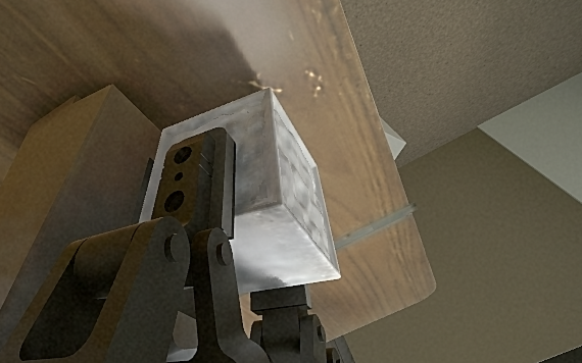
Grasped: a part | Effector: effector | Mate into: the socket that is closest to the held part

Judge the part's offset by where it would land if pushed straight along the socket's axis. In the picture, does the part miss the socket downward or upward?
It misses upward in the picture.
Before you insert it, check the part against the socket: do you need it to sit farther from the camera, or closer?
Farther
